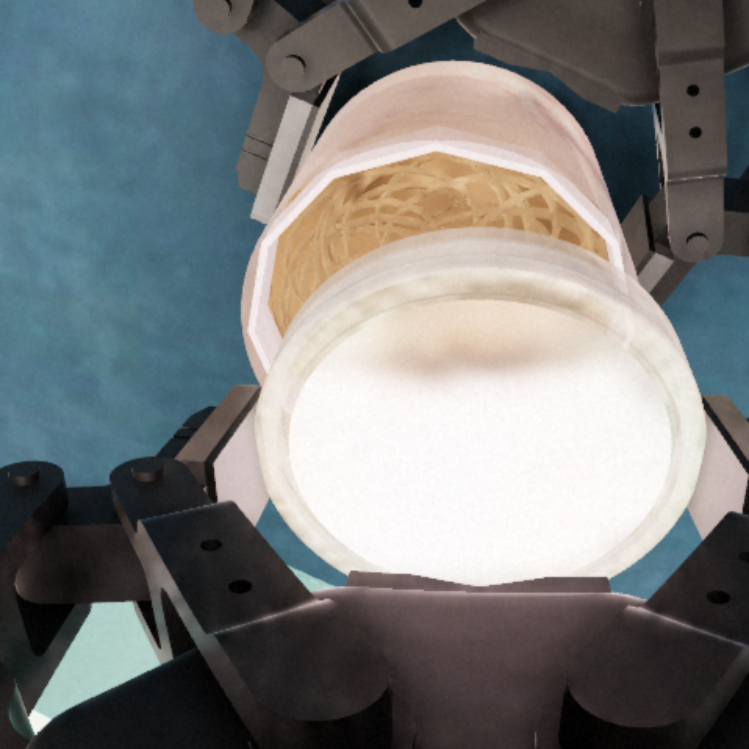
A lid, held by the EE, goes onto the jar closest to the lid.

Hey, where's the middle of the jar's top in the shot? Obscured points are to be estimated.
(434, 333)

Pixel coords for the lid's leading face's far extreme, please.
(475, 561)

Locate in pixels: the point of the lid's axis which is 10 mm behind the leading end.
(479, 454)

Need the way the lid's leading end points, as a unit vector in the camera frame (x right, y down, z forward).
[0.04, -0.40, 0.92]

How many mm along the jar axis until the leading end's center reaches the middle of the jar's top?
6 mm

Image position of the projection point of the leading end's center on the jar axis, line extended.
(433, 350)

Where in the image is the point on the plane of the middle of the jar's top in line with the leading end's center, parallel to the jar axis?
(479, 402)

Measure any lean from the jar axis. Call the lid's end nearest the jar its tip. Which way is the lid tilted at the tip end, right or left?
Right

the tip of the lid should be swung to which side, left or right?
left

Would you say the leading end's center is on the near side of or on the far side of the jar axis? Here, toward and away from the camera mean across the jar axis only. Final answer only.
Far side

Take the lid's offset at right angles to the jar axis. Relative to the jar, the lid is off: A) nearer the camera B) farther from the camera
B

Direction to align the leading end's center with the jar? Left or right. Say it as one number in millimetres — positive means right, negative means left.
-9

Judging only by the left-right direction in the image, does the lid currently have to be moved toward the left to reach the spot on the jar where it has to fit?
Yes

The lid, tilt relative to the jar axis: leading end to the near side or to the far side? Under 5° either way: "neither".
neither
